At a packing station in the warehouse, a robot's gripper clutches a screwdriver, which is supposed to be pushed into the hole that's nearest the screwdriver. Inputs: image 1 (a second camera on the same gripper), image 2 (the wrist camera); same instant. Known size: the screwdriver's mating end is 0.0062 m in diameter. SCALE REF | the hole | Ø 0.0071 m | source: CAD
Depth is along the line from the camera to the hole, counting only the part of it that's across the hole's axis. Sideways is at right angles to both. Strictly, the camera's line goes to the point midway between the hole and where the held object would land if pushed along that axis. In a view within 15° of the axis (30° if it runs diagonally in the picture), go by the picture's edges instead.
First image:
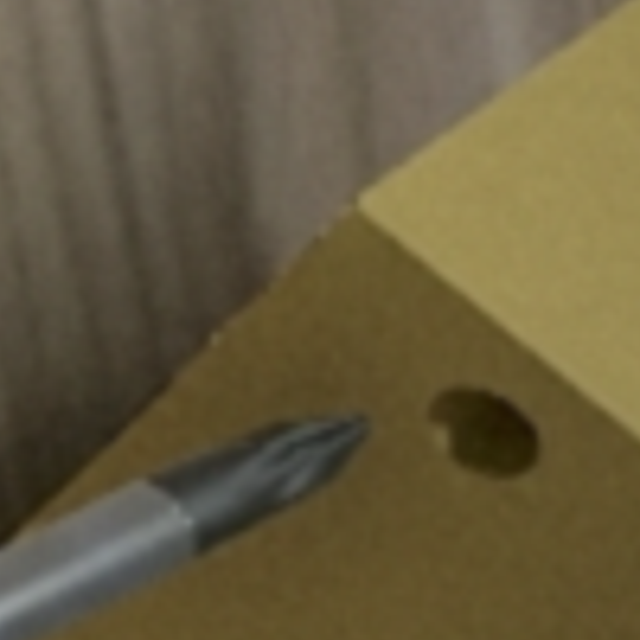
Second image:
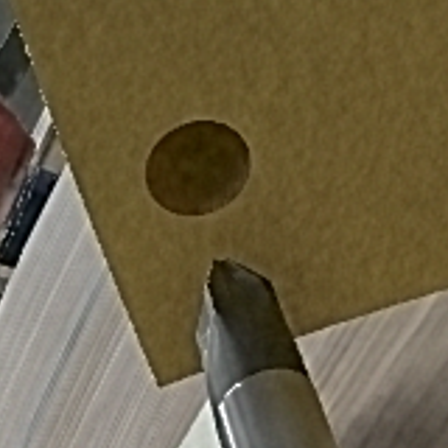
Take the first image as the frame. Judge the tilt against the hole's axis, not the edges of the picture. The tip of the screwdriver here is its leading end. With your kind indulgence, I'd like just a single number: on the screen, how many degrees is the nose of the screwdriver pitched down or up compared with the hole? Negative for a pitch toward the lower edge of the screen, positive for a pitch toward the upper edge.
-10°
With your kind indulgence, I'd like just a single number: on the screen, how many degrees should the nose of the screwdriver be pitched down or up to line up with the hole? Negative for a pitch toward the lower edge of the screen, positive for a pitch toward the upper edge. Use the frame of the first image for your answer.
+10°
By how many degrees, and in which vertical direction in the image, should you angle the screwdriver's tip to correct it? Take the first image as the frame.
10° up
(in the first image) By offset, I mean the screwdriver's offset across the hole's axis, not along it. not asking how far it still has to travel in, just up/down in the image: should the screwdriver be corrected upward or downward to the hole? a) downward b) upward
a
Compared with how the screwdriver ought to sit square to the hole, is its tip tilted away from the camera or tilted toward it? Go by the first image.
Toward it
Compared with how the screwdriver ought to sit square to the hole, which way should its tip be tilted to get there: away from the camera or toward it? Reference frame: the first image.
Away from the camera
